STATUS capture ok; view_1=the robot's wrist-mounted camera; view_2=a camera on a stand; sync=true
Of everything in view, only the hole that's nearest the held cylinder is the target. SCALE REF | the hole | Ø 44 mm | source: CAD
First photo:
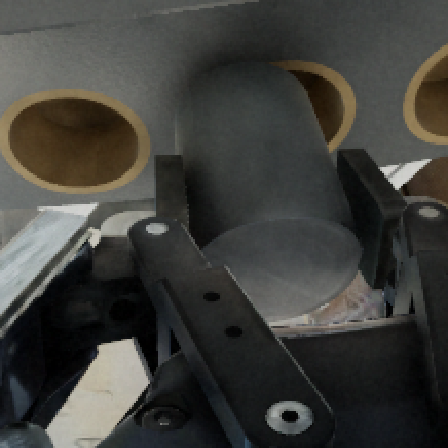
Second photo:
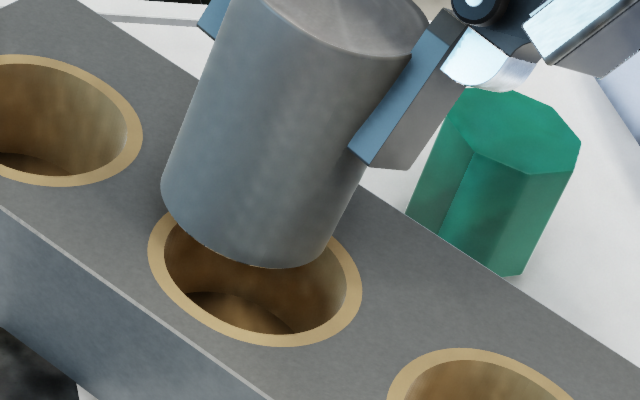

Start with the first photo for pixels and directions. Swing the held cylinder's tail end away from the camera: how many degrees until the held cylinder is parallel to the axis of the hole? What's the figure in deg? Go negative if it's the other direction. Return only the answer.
6

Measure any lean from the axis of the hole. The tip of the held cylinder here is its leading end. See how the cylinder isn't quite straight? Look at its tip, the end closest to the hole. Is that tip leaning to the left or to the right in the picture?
Left

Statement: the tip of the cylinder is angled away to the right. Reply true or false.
false

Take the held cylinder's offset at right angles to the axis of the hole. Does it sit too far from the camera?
No.

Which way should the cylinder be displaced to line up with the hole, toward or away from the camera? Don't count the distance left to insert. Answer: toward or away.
away

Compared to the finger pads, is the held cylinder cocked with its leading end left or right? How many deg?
left, 1 deg
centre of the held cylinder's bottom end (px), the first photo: (242, 117)
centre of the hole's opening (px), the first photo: (278, 121)
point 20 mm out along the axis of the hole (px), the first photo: (287, 168)
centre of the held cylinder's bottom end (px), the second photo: (243, 211)
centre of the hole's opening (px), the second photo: (256, 267)
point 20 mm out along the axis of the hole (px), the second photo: (279, 204)
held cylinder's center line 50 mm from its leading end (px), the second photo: (320, 42)
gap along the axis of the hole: 5 mm
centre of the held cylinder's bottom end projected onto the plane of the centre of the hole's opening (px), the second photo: (238, 225)
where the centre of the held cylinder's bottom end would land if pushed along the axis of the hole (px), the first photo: (241, 107)

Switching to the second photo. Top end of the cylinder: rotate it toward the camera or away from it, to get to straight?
Toward

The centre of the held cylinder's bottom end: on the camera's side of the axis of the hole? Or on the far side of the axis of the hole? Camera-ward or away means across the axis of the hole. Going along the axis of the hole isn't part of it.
far side

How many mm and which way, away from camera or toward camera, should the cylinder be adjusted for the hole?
13 mm toward the camera.
